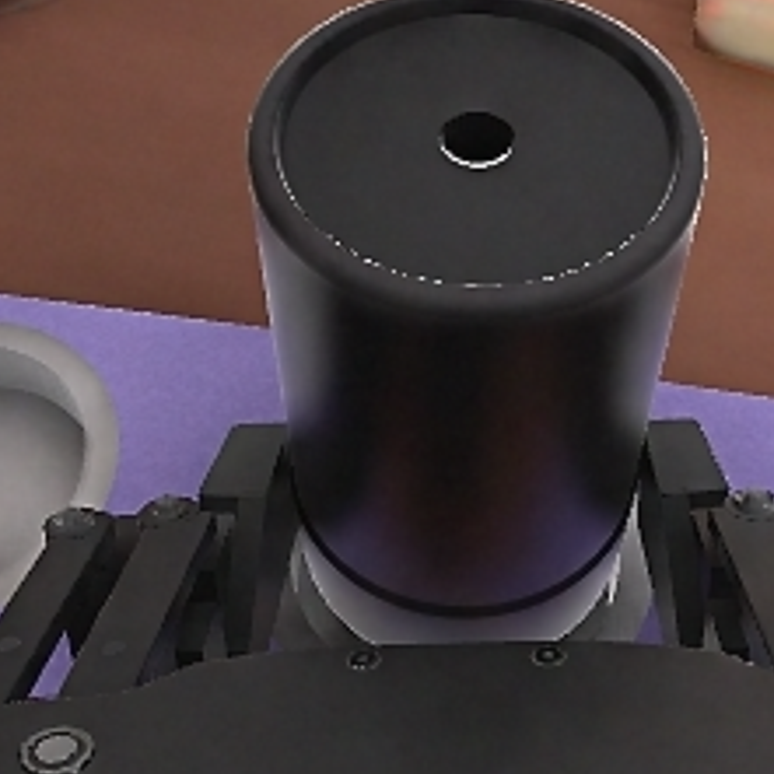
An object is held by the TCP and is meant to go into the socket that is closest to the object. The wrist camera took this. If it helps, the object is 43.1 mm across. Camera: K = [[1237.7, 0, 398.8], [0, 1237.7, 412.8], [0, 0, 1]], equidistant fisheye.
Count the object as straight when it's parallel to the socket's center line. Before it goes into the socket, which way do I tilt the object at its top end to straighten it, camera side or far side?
Far side
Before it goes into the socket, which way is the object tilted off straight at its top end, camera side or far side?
Camera side
